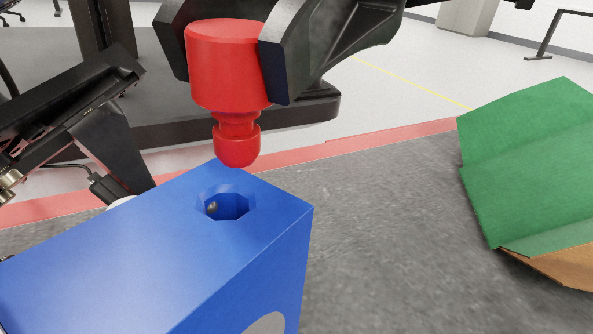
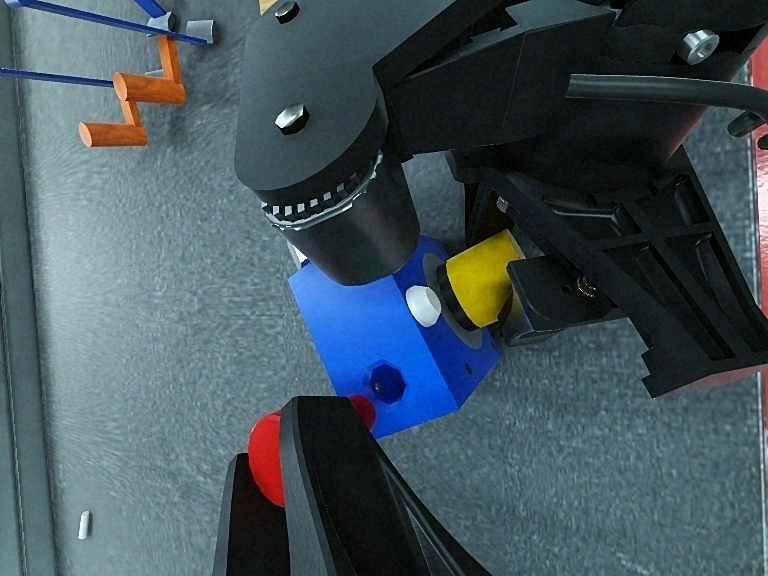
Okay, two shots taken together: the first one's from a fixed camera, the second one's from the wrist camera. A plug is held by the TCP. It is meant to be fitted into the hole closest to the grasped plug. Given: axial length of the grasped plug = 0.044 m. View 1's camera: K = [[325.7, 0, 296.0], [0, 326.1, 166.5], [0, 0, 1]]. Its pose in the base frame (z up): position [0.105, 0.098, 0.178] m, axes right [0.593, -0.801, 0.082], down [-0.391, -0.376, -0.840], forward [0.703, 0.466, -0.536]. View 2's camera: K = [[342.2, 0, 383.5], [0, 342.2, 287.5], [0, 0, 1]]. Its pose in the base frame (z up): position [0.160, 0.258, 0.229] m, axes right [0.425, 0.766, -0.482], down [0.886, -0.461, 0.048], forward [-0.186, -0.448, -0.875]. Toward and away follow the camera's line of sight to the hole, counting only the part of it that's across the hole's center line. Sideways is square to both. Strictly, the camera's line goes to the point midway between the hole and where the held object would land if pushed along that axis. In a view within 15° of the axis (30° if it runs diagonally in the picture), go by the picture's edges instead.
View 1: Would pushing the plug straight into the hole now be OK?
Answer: Not yet. Swing the plug's tail end 2° away from the camera, pivoting on its leading end. Move the plug 4.6 mm left and 1.3 mm towards the camera. Then push it straight in.
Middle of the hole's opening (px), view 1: (226, 201)
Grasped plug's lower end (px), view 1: (237, 158)
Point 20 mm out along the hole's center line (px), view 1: (224, 155)
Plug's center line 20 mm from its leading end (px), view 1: (235, 106)
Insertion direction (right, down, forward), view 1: [-0.08, 0.84, 0.54]
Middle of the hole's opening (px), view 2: (384, 385)
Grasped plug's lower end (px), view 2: (363, 411)
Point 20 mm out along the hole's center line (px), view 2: (359, 401)
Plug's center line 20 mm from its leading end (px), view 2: (330, 430)
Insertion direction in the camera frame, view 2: [0.48, -0.05, 0.87]
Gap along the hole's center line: 17.7 mm
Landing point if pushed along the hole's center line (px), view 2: (385, 396)
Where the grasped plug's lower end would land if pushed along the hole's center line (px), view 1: (238, 198)
